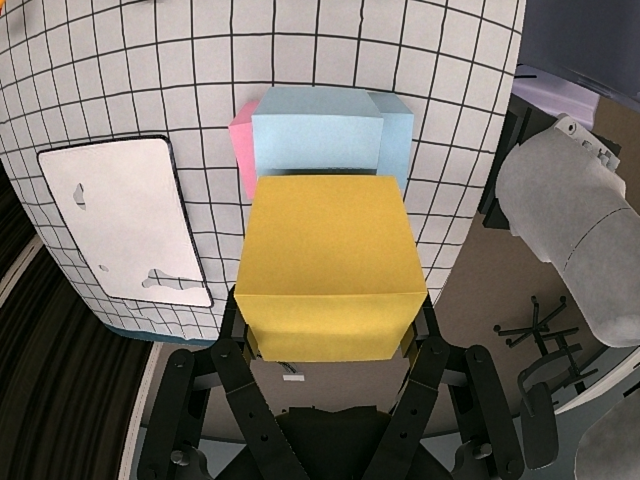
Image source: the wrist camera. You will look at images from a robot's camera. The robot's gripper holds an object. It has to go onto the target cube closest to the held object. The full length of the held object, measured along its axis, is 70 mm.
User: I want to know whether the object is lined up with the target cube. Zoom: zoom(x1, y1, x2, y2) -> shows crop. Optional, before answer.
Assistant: zoom(210, 30, 540, 360)
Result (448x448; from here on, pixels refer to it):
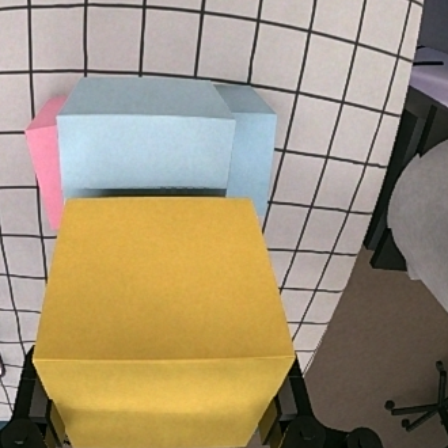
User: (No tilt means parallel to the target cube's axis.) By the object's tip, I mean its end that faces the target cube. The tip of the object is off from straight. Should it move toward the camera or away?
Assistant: away
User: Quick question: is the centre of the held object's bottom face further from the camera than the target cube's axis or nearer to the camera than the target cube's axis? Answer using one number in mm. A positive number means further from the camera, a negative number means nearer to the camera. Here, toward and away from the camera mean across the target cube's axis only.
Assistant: 25.3
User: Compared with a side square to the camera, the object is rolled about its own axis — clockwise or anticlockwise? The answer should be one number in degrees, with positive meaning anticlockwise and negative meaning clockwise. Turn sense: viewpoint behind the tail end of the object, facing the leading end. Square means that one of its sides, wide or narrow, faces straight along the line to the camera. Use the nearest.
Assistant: -2
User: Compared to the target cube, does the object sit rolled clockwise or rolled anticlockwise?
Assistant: anticlockwise
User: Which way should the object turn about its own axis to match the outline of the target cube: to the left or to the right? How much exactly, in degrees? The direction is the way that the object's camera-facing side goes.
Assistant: right, 2 degrees
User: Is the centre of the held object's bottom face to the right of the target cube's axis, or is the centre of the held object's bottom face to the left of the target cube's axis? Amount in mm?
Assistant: right, 5.0 mm
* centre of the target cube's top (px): (144, 195)
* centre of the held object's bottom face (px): (157, 262)
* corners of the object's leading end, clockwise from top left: (65, 197), (251, 197), (227, 312), (86, 313)
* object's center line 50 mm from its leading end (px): (161, 363)
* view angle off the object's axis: 45 degrees
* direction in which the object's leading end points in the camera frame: [-0.01, -0.75, 0.67]
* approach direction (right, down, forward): [-0.01, -0.66, 0.75]
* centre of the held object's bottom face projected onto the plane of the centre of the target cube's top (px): (157, 243)
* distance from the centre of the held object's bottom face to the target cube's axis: 25.8 mm
